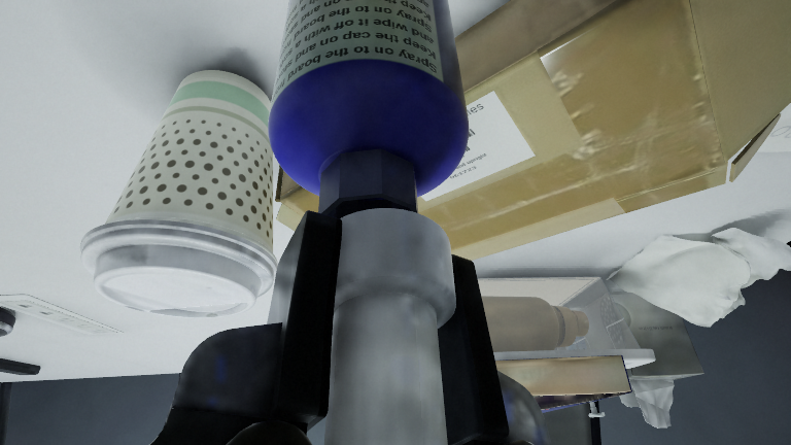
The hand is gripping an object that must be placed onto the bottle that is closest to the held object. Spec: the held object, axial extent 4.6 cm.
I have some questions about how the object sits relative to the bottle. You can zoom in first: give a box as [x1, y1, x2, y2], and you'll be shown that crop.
[210, 75, 580, 445]
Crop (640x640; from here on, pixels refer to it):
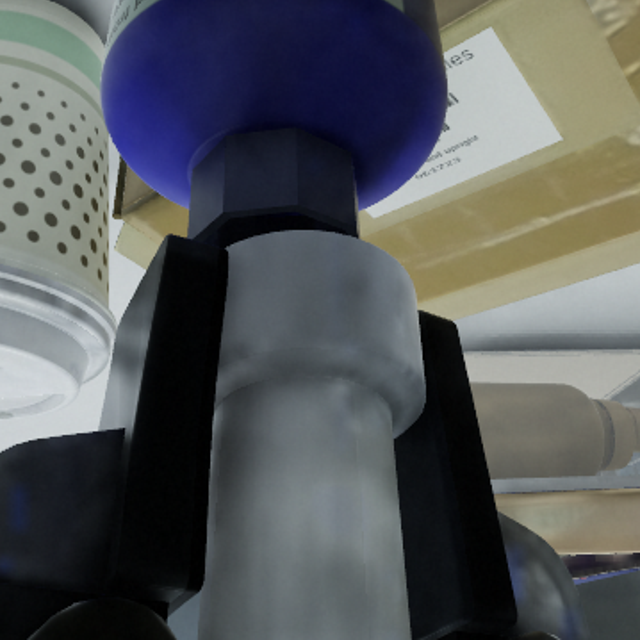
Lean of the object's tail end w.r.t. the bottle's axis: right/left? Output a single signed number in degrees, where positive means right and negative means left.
-1
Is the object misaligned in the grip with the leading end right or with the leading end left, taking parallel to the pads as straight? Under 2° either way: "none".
none
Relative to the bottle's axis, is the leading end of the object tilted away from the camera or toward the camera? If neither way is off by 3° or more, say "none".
away
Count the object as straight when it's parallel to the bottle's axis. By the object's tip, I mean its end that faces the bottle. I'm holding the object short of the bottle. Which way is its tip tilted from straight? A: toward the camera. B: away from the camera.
B
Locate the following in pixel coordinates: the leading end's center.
x=301, y=304
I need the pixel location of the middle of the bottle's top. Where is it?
x=277, y=253
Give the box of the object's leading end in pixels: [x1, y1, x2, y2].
[187, 226, 415, 365]
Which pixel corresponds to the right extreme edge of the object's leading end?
x=415, y=303
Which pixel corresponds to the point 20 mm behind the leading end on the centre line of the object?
x=303, y=454
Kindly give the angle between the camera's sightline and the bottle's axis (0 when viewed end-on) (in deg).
61
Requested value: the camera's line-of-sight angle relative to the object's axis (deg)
53
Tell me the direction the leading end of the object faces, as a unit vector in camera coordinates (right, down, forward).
[-0.03, -0.76, 0.65]
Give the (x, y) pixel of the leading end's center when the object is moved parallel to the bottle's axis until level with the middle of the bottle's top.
x=300, y=253
